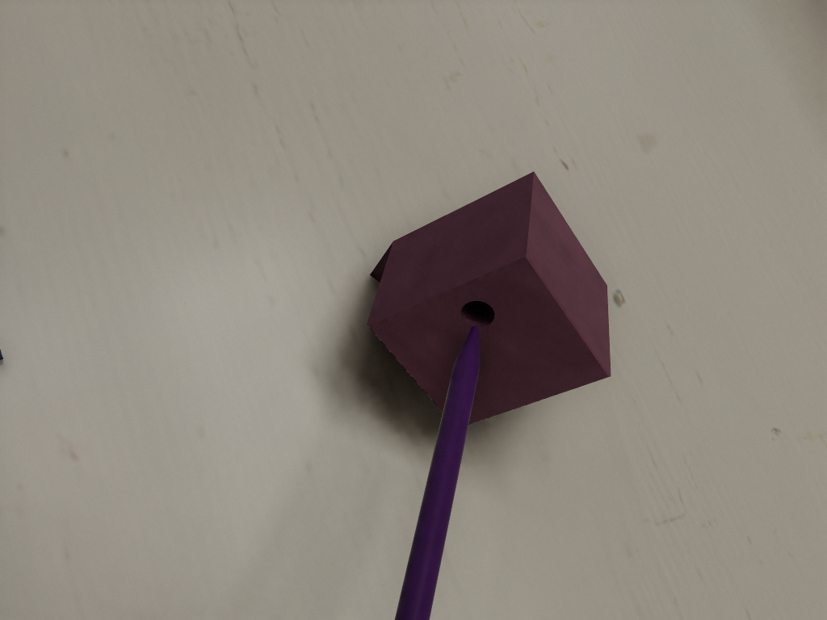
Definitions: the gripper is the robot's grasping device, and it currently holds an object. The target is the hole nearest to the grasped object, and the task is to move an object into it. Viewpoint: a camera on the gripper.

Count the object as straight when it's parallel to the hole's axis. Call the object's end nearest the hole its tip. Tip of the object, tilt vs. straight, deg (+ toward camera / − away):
5°

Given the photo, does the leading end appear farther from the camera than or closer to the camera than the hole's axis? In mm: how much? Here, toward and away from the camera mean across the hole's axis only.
Farther, 0.7 mm

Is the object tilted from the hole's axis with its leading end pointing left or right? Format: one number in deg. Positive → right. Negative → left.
+2

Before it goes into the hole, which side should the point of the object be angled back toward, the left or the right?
It should be angled back toward the left.

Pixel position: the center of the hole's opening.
(477, 314)

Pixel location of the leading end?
(475, 327)

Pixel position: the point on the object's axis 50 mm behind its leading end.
(436, 508)

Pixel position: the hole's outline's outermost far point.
(475, 326)

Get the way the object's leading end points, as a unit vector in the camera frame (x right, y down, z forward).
[0.21, -0.69, 0.69]

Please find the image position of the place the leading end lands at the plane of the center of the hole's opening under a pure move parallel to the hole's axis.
(477, 316)

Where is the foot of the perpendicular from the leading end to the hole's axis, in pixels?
(475, 325)
